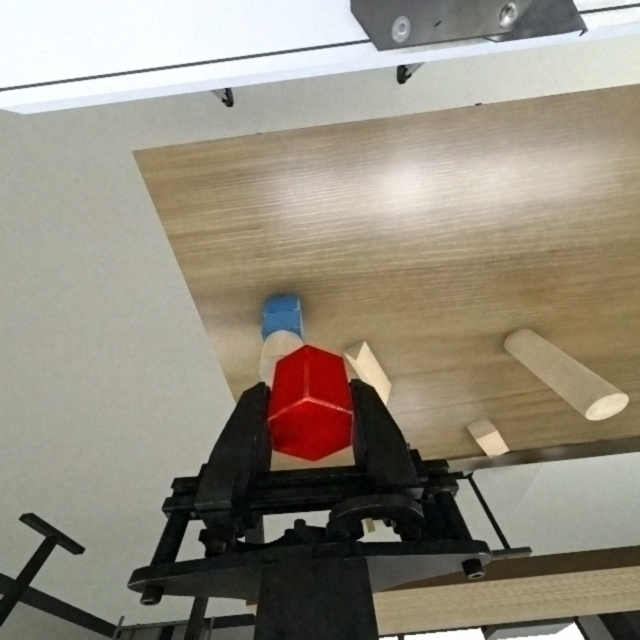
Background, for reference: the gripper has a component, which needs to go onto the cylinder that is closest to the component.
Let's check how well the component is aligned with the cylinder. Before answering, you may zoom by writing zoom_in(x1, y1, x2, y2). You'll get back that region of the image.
zoom_in(210, 250, 420, 460)
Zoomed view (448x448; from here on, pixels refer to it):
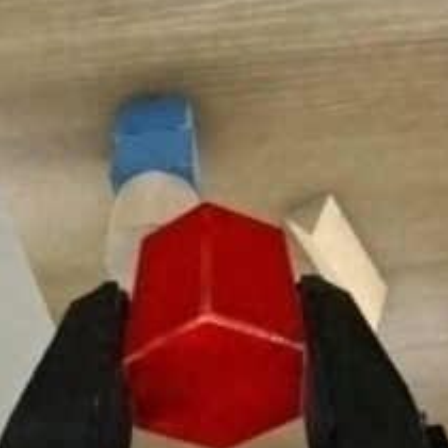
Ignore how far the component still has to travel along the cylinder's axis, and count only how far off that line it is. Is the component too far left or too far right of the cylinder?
right
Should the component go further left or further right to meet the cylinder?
left
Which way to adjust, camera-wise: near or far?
Far.
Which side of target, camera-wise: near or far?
Near.
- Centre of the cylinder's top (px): (151,261)
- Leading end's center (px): (214,264)
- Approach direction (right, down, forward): [-0.04, -0.50, 0.86]
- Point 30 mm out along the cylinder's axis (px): (140,342)
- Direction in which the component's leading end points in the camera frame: [-0.04, -0.46, 0.89]
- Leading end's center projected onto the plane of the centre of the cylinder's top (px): (214,232)
